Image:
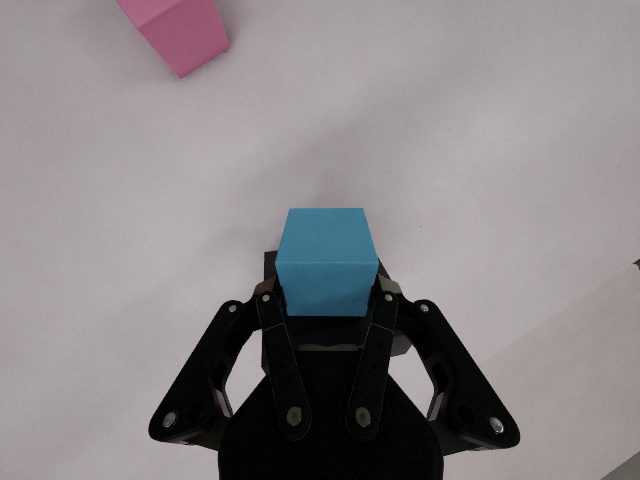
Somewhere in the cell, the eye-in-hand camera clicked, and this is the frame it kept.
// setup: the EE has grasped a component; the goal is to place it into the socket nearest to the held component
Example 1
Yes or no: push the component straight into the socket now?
No. Twist the component 12 degrees counterclockwise, as seen from its rear end. Shift the component 11.1 mm left and 6.6 mm to the near side. Then slide it straight in.
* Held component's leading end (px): (326, 284)
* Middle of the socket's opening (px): (313, 294)
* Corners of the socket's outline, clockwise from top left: (276, 272), (339, 262), (361, 322), (278, 339)
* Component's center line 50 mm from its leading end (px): (326, 241)
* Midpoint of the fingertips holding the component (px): (326, 254)
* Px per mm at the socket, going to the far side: 1.0
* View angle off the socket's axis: 33 degrees
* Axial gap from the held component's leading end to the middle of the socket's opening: 5.6 mm
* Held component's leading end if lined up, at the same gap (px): (313, 290)
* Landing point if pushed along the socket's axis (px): (326, 287)
